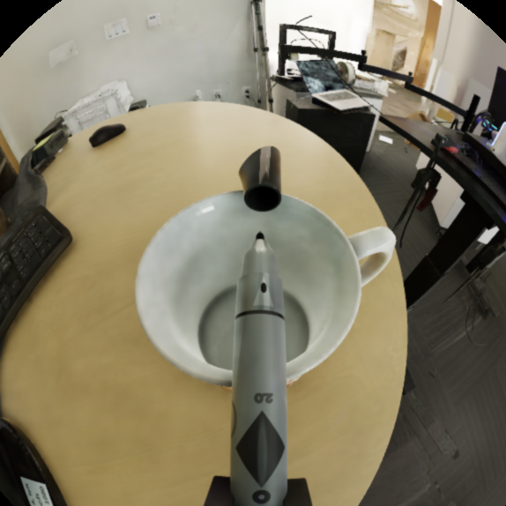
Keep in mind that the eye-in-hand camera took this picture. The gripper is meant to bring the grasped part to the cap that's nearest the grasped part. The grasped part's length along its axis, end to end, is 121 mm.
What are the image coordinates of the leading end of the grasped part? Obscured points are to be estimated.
(260, 230)
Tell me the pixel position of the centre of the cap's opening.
(262, 198)
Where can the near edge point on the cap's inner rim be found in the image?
(263, 185)
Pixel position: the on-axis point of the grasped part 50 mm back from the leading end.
(259, 362)
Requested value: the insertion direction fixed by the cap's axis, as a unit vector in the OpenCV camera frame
[0.03, -0.85, 0.52]
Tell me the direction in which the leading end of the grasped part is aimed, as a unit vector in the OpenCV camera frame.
[0.01, -0.85, 0.53]
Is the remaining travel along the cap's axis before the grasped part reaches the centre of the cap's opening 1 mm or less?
No
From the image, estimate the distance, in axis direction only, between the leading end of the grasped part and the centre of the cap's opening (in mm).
16.7 mm
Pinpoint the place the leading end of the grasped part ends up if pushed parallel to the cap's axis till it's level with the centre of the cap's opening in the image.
(261, 202)
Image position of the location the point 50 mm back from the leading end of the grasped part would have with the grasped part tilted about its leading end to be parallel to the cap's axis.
(256, 363)
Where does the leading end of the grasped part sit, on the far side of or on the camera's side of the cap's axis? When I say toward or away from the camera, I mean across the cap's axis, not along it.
Far side
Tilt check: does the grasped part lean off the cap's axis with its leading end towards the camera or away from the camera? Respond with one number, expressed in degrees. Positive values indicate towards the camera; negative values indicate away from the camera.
-1
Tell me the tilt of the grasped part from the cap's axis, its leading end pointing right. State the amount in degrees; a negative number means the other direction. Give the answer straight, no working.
-1
